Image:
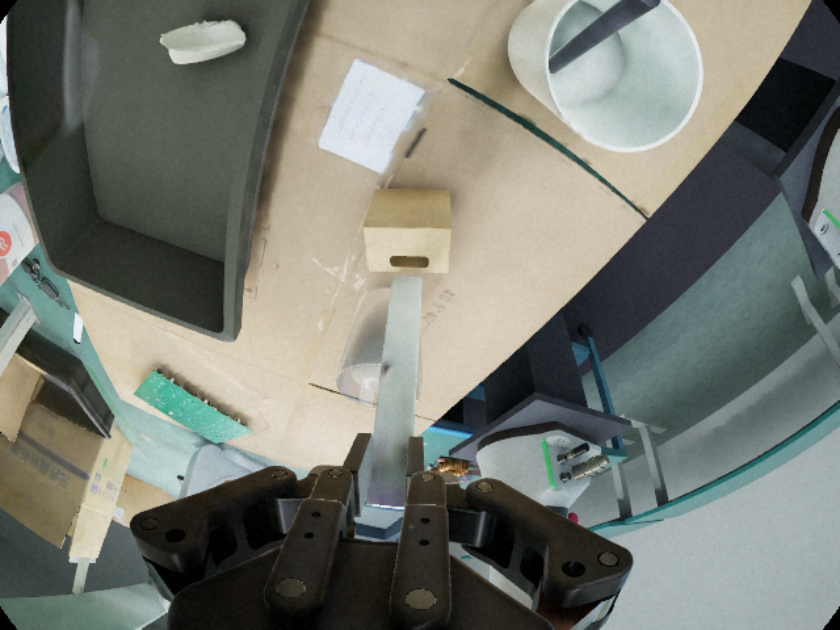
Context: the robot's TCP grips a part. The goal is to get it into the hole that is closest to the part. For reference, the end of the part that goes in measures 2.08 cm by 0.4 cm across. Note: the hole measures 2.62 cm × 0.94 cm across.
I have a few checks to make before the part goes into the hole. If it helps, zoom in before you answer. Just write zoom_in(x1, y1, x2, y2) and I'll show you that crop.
zoom_in(330, 220, 470, 360)
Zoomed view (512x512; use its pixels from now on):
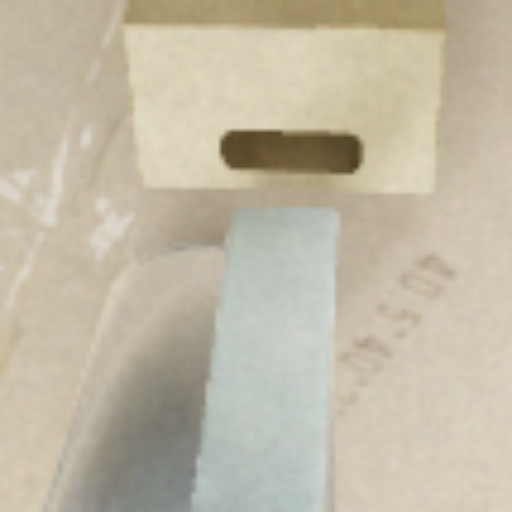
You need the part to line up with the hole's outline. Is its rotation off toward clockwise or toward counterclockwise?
It's off toward counterclockwise.
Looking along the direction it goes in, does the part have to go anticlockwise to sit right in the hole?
No
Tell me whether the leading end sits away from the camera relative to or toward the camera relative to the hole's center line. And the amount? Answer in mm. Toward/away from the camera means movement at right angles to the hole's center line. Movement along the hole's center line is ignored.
Away, 14 mm
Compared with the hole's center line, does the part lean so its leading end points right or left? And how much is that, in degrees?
Right, 0.1°
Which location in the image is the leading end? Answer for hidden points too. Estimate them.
(284, 214)
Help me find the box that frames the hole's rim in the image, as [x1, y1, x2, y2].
[219, 129, 362, 173]
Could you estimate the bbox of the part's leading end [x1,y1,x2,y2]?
[229, 203, 338, 224]
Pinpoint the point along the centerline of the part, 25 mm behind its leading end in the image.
(273, 310)
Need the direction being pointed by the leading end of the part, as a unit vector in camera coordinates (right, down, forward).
[0.05, -0.74, 0.68]
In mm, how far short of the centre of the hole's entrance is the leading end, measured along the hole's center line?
2 mm
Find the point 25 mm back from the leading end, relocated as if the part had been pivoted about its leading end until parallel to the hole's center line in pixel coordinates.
(274, 307)
